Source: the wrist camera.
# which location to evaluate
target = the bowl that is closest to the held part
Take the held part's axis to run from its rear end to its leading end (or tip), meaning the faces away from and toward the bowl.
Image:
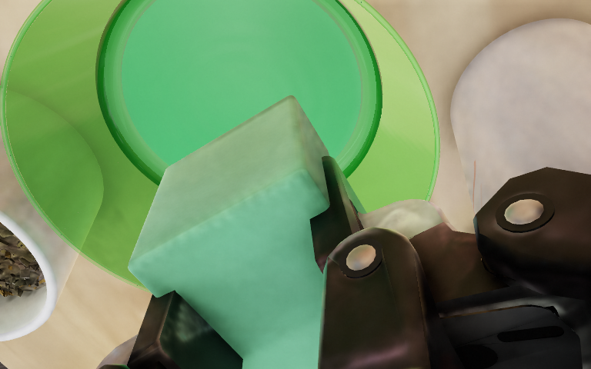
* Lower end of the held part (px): [304, 237]
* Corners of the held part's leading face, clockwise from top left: [163, 167], [292, 91], [419, 295], [312, 343]
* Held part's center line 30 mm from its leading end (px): [312, 318]
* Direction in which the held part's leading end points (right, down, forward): [-0.05, -0.49, 0.87]
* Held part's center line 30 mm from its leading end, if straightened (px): [303, 331]
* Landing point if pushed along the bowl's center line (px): [304, 208]

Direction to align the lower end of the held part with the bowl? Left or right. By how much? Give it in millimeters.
Left, 24.0 mm

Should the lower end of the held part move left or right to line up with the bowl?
Left

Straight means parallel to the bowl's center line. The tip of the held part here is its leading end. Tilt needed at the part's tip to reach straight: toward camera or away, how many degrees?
Toward, 8.7°

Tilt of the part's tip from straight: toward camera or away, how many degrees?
Away, 8.7°

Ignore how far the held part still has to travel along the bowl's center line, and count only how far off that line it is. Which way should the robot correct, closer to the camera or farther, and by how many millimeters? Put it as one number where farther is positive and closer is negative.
-8.3 mm

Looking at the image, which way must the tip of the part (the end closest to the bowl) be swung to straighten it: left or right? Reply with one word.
right

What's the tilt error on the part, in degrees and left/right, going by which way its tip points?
2.8° left

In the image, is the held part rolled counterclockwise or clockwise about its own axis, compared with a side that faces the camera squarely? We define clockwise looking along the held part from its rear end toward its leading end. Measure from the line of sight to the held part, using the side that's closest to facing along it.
Counterclockwise
